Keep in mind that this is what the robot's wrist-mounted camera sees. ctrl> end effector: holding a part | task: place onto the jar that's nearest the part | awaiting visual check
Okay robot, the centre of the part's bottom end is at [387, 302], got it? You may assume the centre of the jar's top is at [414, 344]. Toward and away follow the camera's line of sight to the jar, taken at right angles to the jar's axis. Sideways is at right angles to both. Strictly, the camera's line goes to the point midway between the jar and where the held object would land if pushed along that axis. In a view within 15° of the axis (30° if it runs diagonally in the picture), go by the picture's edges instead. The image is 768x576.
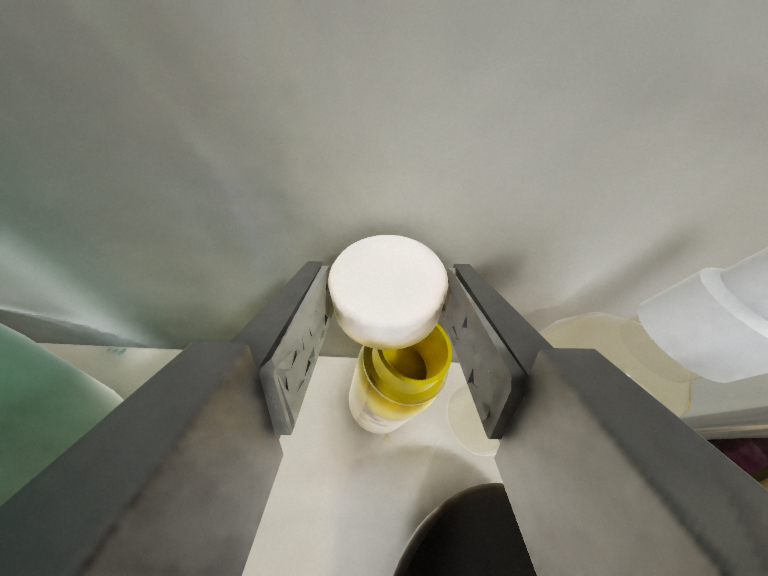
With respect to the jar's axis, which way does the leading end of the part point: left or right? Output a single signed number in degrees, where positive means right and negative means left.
9

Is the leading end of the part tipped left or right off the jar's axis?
Right

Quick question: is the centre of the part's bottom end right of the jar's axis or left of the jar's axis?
Left

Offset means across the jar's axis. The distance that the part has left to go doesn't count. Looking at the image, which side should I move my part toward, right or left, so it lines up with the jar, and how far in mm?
Right, 13.5 mm

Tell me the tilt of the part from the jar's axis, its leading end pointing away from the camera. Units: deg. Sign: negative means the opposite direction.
4

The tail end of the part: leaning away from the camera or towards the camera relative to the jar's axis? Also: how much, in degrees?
Towards, 4 deg

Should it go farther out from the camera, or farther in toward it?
Farther in toward the camera, 0.9 mm.

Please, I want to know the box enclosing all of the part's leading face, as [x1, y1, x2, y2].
[334, 264, 440, 352]

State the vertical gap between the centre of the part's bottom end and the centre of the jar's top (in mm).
13.2 mm

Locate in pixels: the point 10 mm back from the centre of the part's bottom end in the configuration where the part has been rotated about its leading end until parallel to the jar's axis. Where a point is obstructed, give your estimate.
[394, 281]

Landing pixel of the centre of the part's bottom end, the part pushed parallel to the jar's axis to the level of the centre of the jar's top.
[380, 324]
